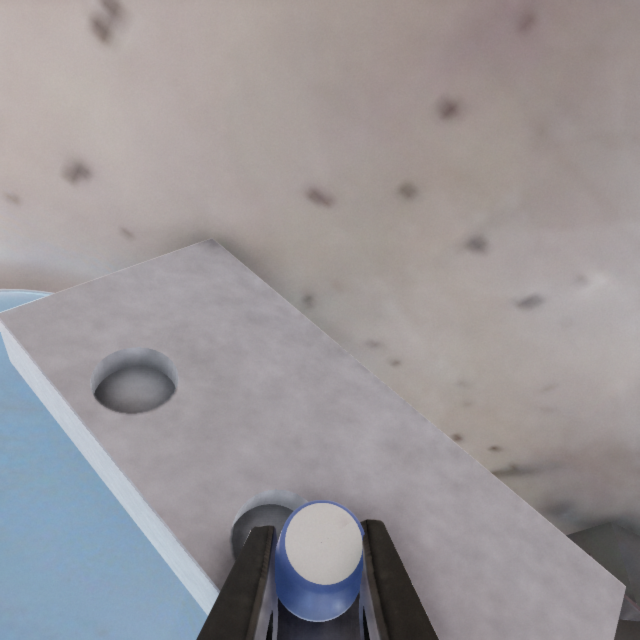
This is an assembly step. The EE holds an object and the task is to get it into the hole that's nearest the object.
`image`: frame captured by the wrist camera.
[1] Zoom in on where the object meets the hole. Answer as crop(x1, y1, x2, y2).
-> crop(200, 380, 460, 640)
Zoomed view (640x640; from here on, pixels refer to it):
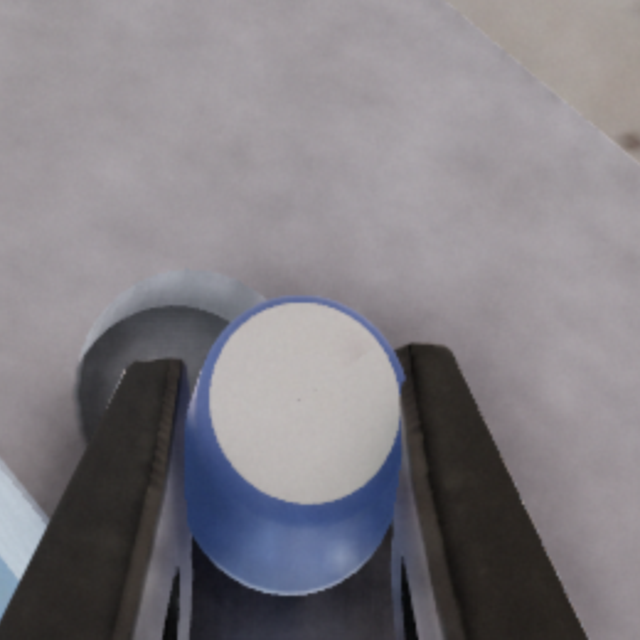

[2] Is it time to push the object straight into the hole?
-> Not yet. Swing the object's rear end 10° to the right, pivoting on its leading end. Shift the object 7.0 mm to the left and 9.0 mm toward the top of the picture. Then guide it straight in.
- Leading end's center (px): (287, 463)
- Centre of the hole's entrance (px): (195, 386)
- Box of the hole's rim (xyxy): [75, 270, 310, 521]
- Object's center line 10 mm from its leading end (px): (298, 422)
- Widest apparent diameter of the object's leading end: 247 px
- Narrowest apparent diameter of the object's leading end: 223 px
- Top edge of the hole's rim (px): (202, 270)
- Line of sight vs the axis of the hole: 22°
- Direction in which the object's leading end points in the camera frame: [-0.09, 0.72, 0.69]
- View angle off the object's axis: 18°
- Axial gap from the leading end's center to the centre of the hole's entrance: 9.2 mm
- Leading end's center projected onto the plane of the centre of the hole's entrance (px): (262, 494)
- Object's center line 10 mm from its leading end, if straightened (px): (319, 425)
